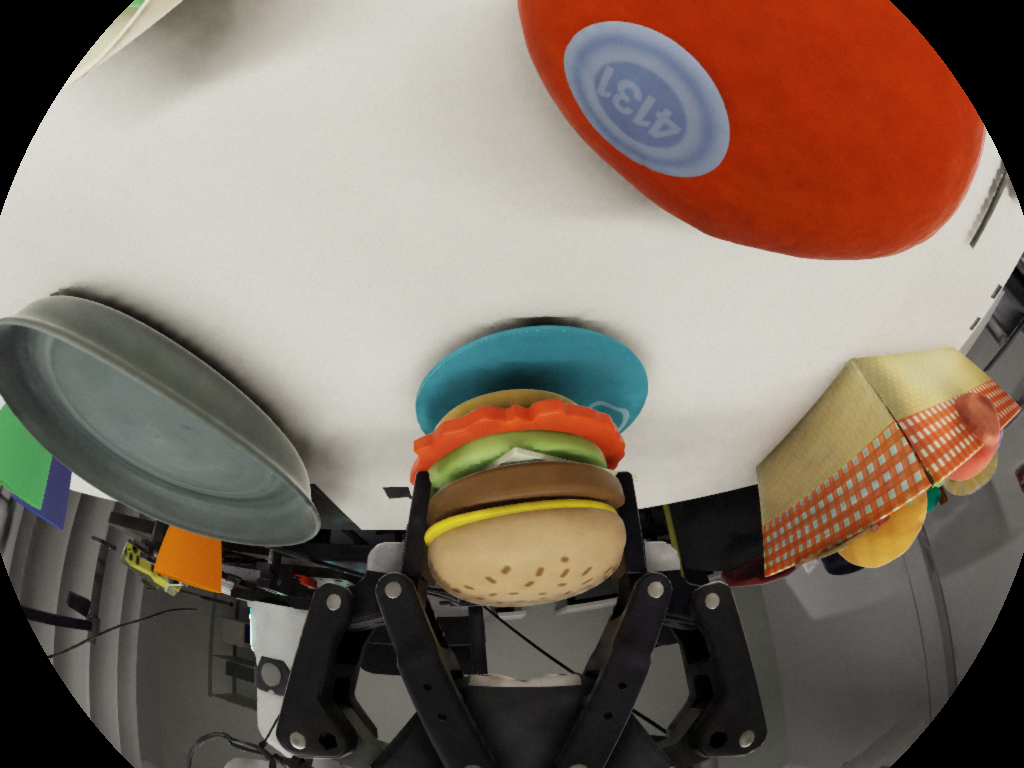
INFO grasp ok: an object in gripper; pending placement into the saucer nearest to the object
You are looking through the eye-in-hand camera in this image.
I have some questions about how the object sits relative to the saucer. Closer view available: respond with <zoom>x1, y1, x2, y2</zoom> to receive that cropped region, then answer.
<zoom>360, 260, 780, 680</zoom>
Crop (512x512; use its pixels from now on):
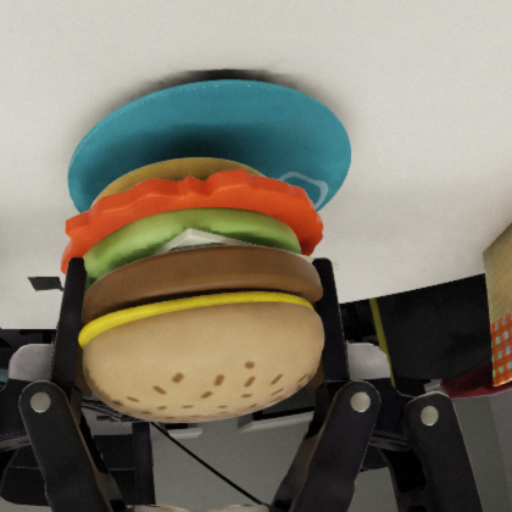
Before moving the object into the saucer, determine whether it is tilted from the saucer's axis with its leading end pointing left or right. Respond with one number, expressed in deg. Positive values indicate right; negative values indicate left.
-1
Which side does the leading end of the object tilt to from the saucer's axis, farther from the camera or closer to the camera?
Farther
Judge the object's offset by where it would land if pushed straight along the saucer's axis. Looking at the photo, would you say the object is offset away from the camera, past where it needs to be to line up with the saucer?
No
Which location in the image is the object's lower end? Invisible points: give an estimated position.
(184, 212)
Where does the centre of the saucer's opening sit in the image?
(215, 187)
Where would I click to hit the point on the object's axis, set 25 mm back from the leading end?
(193, 281)
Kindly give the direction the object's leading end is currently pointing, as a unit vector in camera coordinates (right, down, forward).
[-0.11, -0.75, 0.65]
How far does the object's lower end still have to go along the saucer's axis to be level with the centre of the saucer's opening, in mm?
10 mm
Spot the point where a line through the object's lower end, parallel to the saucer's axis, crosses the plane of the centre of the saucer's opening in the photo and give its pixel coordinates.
(181, 186)
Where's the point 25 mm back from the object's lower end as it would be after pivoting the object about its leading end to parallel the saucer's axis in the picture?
(191, 283)
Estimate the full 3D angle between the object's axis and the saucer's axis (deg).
2
